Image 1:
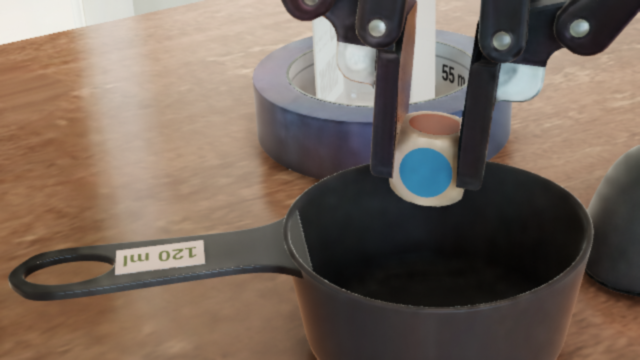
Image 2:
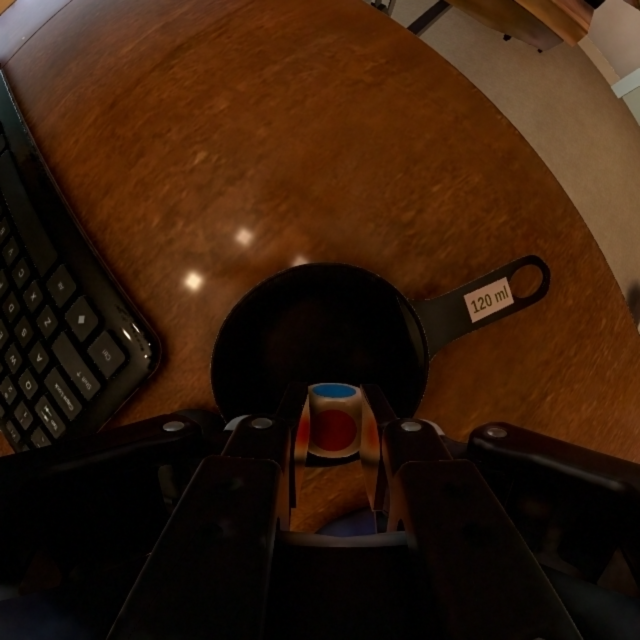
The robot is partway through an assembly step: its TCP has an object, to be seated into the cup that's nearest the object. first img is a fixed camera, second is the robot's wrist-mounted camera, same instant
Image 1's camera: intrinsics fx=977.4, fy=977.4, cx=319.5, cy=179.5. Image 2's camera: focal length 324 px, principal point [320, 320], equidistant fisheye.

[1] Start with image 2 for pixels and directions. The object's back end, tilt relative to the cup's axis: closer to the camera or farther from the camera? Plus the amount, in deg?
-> 1° farther
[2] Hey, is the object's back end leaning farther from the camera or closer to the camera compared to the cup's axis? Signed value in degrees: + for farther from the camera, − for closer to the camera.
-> 1
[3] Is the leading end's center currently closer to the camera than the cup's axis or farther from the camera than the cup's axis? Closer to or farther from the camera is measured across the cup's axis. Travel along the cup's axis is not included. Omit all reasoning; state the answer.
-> Farther
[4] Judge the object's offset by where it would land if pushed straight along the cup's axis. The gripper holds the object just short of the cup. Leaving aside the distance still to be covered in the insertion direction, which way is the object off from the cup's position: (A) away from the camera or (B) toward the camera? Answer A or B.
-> A
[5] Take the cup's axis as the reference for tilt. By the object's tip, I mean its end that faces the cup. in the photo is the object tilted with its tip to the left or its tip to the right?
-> right
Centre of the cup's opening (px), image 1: [436, 223]
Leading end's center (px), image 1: [427, 190]
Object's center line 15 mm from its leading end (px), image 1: [433, 144]
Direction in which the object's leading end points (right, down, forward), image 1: [-0.06, 0.89, 0.45]
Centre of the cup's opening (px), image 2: [321, 372]
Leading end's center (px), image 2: [332, 408]
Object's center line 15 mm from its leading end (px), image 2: [332, 423]
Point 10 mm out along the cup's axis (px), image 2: [322, 377]
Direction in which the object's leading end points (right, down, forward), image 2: [0.04, -0.09, 1.00]
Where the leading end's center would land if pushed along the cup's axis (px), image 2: [332, 405]
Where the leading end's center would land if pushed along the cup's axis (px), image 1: [427, 199]
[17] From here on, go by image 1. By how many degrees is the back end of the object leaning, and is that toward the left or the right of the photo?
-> 6°, toward the right.
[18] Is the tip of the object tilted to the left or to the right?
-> The tip is tilted to the left.
